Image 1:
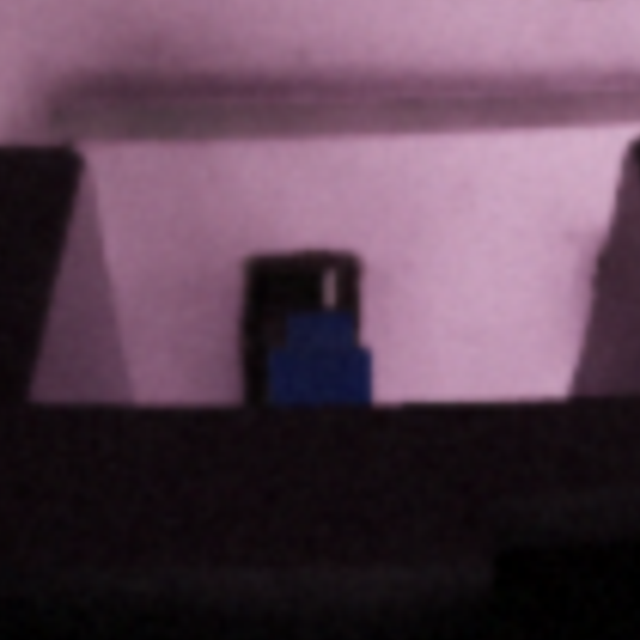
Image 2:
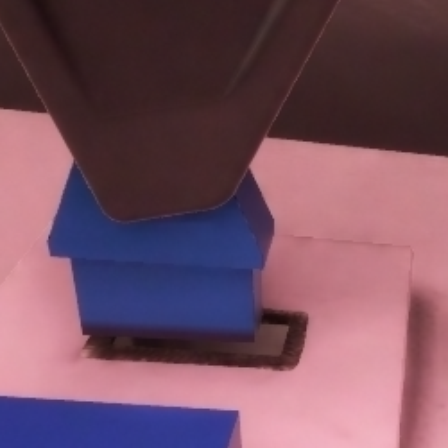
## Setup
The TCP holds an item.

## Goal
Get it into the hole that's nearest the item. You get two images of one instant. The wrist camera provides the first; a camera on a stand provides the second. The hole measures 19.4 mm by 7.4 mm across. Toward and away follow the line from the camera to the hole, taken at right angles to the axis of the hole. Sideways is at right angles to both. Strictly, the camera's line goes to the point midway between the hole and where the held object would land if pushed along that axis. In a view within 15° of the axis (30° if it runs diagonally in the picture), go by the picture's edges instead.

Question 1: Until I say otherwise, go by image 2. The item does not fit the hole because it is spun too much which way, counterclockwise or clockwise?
counterclockwise

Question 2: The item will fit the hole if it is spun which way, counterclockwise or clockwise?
clockwise

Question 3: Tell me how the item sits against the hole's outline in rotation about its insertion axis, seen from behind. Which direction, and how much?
Counterclockwise, 3 degrees

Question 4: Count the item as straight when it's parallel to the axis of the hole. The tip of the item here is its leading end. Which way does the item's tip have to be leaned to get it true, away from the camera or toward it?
Away

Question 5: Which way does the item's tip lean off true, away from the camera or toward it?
Toward

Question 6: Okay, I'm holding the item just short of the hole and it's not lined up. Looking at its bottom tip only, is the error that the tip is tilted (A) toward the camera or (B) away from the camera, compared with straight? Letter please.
A

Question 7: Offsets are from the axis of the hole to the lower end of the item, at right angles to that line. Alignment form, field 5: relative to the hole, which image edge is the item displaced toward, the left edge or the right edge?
Left edge

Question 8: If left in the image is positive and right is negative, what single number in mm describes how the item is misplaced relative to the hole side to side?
+2.8 mm

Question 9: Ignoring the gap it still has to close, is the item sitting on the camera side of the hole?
Yes
